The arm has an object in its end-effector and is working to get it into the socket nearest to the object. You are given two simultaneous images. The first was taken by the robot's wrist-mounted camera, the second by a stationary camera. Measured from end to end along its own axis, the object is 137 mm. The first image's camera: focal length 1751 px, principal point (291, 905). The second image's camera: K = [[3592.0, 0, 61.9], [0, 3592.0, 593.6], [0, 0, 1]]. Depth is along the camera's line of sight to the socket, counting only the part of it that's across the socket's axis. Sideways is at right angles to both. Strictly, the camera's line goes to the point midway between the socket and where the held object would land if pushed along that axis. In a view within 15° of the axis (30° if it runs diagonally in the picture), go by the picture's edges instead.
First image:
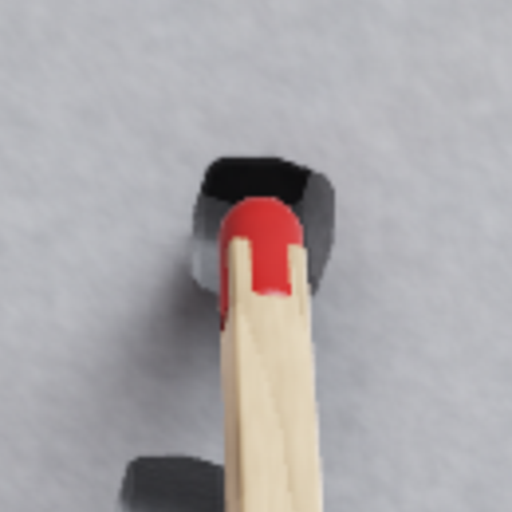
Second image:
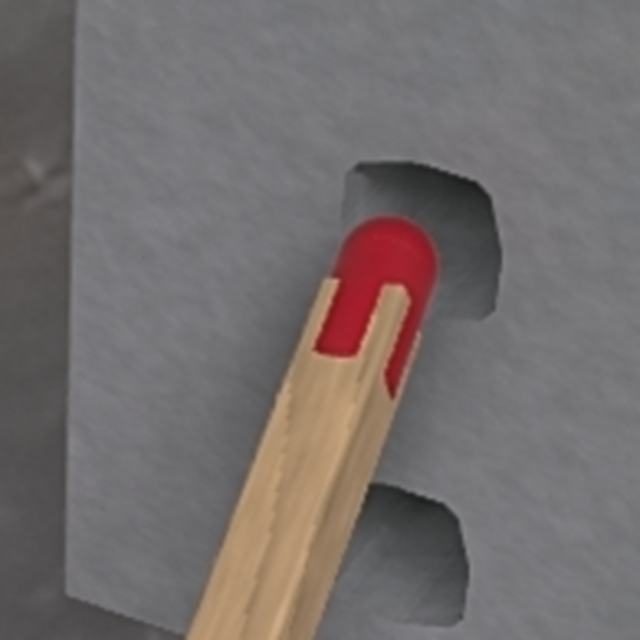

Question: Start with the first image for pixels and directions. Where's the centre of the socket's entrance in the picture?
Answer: (262, 232)
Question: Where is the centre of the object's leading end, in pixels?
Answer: (259, 213)
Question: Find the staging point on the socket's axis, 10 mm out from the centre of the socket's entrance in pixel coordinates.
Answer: (265, 265)
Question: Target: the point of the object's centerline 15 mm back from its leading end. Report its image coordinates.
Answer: (265, 337)
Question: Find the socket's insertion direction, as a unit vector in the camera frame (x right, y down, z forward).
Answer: [-0.04, -0.59, 0.81]
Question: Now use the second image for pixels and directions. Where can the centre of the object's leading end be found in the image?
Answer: (402, 226)
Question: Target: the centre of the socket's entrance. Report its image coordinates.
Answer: (420, 241)
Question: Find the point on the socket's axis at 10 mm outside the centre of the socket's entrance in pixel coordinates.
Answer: (360, 307)
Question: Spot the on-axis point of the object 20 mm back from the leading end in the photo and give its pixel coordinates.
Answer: (316, 456)
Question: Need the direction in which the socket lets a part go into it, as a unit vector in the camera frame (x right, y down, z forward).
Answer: [0.48, -0.52, 0.70]
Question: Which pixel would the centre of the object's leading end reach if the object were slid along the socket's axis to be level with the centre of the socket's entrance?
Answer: (411, 217)
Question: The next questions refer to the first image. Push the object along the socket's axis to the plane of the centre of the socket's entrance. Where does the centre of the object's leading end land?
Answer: (258, 209)
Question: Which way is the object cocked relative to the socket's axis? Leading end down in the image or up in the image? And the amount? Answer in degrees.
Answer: 24° up
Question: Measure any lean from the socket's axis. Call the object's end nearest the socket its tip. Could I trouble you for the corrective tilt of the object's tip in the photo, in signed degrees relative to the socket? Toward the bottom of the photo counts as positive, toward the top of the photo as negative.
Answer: +24°
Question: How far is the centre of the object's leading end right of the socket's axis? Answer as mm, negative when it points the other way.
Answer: 0
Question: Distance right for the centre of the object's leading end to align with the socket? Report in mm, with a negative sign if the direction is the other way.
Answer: 0
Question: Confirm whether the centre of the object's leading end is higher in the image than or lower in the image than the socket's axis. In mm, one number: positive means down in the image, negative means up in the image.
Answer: -2
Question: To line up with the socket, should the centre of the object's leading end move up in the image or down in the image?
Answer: down
